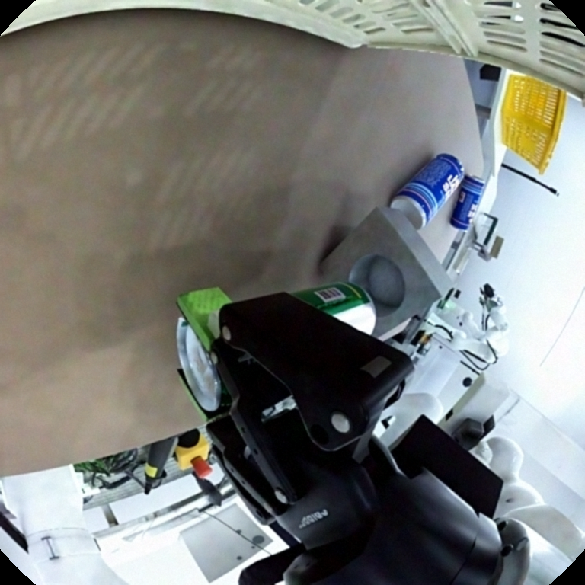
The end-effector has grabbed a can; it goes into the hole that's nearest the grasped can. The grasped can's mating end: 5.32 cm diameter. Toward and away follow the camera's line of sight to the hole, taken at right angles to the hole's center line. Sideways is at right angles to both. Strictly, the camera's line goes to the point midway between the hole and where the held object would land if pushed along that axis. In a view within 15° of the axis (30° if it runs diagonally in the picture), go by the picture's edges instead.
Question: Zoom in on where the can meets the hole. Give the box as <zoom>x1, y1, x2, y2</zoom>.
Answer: <zoom>110, 180, 470, 540</zoom>
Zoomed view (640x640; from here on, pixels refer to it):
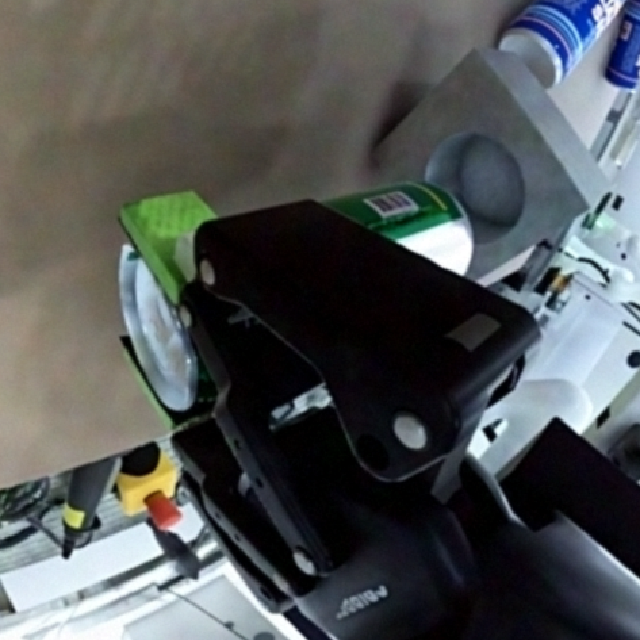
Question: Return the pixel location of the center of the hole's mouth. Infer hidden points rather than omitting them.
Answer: (472, 188)
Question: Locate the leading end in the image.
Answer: (429, 235)
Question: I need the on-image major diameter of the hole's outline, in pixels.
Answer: 114
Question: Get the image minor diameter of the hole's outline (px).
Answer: 97
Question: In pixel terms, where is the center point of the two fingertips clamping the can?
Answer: (149, 274)
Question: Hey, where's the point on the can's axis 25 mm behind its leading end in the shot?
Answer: (394, 247)
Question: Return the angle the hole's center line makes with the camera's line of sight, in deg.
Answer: 30
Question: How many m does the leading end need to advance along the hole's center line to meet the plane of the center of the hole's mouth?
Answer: 0.0318 m
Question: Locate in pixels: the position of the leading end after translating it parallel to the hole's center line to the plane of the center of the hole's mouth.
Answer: (463, 219)
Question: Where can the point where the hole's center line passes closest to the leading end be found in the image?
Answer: (439, 202)
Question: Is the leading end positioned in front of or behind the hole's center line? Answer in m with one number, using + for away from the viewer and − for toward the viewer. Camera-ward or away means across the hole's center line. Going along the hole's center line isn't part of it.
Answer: 0.0123
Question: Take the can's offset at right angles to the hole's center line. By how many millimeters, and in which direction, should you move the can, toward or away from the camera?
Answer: 12.3 mm toward the camera
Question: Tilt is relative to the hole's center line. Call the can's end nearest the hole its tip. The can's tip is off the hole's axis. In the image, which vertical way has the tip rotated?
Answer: Down
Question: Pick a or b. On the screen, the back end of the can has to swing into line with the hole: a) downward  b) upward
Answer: a
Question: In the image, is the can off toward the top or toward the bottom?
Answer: Bottom
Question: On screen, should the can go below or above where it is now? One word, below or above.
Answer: above
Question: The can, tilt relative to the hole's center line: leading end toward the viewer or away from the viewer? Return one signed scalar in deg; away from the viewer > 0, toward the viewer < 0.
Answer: -2
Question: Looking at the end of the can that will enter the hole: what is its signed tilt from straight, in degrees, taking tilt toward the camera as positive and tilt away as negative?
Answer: 2°
